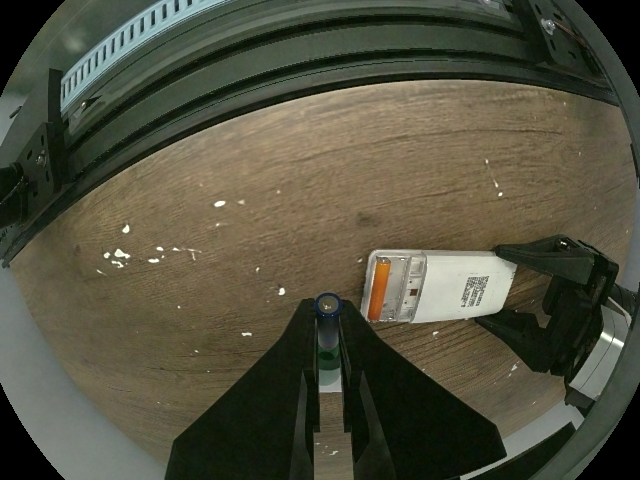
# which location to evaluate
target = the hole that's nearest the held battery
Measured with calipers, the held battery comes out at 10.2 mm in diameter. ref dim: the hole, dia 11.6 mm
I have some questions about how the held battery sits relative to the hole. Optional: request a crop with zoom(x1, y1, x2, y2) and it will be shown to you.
zoom(270, 270, 370, 370)
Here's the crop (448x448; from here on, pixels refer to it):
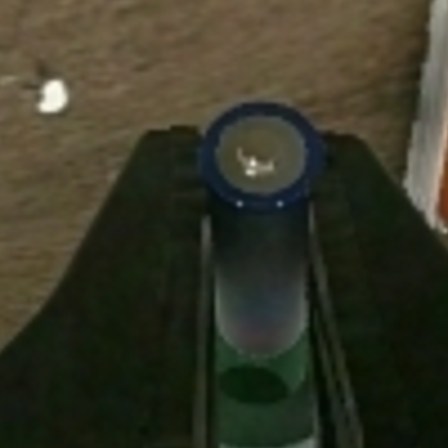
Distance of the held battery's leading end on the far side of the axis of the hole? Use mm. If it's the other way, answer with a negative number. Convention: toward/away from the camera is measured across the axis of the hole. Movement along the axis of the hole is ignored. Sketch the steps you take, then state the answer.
Leading end at [262, 317], hole at [257, 360]
Gap along the axis ≈ 5.4 mm
Pushed straight in, it lands at [258, 334]
Its miss has a component of 25.1 px to the far side
Scale that way ≈ 7.59 px/mm
Offset = 25.1 / 7.59 = 3.3 mm
=> 3.3
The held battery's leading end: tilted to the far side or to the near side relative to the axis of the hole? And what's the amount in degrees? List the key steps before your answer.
Leading end at [262, 317]
30 mm back along its center line: [261, 218]
If it were straight, that would be at [285, 191]
The difference has a component of 29.6 px to the near side
At about 9.36 px/mm, that's 29.6 / 9.36 = 3.2 mm
Its tail end leans asin(3.2 / 30) = 6° that way, so its leading end points to the far side
=> far side, 6 deg
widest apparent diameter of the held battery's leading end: 89 px
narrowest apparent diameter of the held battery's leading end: 82 px
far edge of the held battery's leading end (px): [269, 277]
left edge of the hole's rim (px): [208, 351]
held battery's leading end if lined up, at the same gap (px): [260, 343]
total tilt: 7 deg
